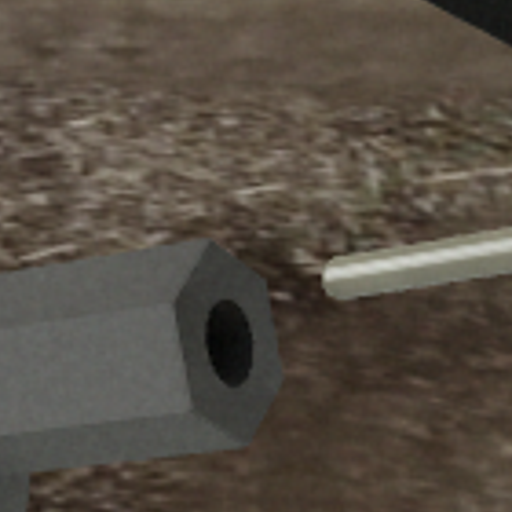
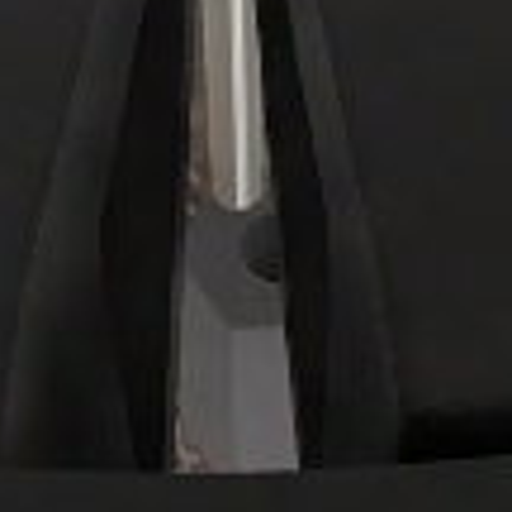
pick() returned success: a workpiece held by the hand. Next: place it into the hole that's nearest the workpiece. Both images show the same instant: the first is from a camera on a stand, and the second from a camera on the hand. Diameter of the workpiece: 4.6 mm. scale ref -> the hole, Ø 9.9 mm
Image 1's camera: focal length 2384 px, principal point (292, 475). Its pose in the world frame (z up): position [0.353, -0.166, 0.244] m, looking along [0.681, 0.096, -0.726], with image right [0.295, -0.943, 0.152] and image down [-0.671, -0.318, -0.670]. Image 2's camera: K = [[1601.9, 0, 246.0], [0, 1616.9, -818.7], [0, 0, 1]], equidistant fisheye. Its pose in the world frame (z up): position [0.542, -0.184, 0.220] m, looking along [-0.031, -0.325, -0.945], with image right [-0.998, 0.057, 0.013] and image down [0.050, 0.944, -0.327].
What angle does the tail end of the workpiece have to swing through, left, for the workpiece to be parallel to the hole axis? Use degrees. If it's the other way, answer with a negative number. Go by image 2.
-1
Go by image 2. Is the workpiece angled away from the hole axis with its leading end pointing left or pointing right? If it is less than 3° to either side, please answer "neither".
neither
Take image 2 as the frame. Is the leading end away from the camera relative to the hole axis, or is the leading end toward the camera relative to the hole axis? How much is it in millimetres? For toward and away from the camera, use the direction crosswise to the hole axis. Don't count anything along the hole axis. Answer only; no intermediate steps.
toward, 3.0 mm
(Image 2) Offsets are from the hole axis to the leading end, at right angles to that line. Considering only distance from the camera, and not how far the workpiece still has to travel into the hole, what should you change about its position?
Move it farther from the camera
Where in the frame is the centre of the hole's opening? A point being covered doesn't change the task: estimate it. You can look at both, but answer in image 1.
(230, 342)
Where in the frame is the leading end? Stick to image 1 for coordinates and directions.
(329, 279)
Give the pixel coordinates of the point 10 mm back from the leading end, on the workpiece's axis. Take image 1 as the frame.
(411, 266)
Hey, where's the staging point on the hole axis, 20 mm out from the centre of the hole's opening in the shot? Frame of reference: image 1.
(389, 319)
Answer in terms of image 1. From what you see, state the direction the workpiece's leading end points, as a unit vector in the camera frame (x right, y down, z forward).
[-0.86, 0.10, 0.50]
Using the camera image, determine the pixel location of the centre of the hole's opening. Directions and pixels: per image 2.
(291, 246)
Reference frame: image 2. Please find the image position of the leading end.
(237, 195)
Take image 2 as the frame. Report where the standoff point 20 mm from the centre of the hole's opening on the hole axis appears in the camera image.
(292, 117)
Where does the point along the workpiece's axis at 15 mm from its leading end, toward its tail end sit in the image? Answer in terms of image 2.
(233, 90)
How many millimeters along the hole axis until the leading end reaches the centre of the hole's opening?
12.1 mm
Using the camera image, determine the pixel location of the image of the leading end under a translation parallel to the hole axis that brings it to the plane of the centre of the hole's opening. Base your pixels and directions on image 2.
(239, 270)
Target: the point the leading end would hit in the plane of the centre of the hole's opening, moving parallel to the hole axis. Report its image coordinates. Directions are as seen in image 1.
(235, 294)
